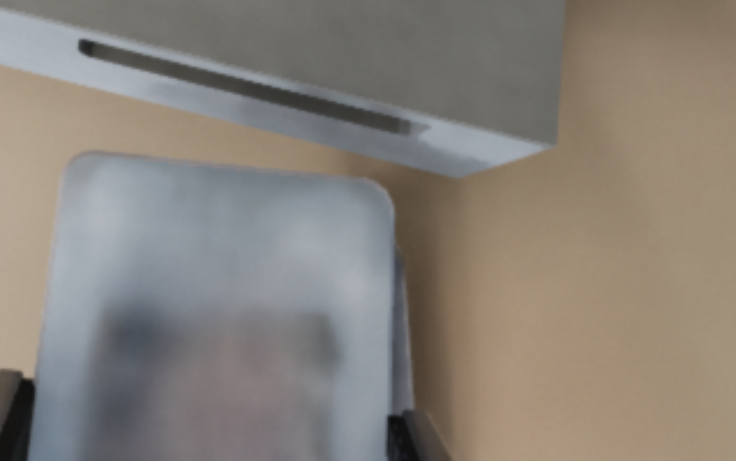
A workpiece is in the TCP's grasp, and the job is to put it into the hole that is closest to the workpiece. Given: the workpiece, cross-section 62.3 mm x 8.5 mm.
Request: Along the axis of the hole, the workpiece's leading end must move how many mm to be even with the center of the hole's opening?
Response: 12.4 mm
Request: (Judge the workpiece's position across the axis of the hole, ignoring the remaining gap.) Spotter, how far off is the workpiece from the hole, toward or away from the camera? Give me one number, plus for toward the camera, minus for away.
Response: -11.3 mm
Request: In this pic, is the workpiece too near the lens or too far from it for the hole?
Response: Too far
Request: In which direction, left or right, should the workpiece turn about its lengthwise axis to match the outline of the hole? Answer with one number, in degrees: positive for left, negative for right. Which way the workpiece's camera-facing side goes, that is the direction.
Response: -5
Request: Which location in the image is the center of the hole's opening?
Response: (250, 89)
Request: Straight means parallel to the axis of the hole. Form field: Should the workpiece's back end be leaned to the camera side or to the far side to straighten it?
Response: The back end should be leaned 5° to the camera side.
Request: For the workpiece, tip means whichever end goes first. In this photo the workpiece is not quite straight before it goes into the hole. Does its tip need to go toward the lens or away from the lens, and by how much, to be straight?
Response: Away from the lens, 5°
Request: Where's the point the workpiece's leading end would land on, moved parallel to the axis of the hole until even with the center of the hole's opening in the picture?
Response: (240, 102)
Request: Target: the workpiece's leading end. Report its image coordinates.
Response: (228, 165)
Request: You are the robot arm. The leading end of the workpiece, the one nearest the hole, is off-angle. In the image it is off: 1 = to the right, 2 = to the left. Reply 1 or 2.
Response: 2
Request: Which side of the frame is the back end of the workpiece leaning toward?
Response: Right
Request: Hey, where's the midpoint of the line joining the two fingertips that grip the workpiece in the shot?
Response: (206, 431)
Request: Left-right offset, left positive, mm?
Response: 1.5 mm
